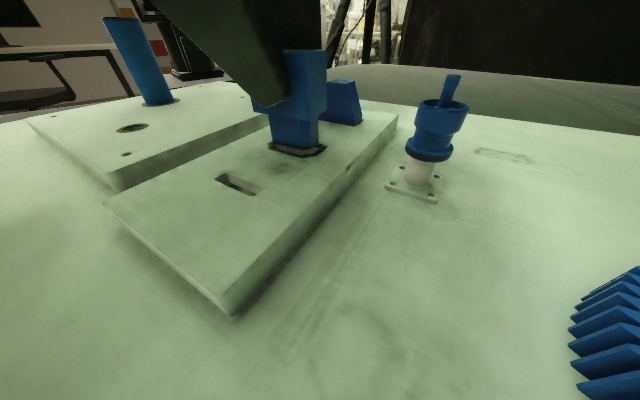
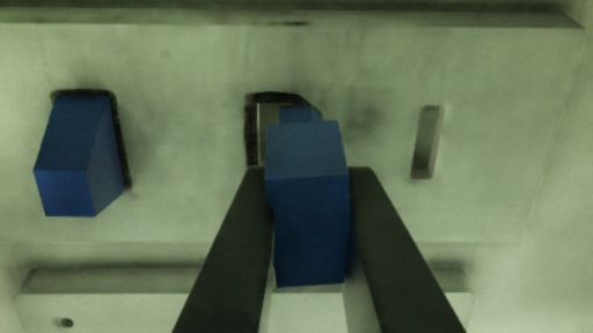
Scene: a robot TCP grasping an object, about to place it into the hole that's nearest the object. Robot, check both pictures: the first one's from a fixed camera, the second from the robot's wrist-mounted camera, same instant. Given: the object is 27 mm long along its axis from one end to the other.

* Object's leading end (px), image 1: (293, 142)
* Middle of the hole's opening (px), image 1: (295, 146)
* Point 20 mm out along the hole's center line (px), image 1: (289, 89)
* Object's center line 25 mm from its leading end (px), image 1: (284, 58)
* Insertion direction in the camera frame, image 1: [0.01, 0.77, 0.64]
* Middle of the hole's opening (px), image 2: (282, 145)
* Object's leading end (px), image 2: (302, 143)
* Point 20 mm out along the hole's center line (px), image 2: (282, 206)
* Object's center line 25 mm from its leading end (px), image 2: (309, 227)
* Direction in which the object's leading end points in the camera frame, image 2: [-0.03, -0.55, 0.84]
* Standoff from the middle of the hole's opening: 3.8 mm
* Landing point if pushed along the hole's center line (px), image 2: (302, 133)
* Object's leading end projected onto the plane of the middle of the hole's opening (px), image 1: (294, 152)
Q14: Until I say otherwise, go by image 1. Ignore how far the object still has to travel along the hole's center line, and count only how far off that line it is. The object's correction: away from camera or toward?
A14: Away from the camera.
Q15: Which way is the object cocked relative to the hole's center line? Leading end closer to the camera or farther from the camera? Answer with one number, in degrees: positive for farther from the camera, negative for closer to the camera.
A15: 0
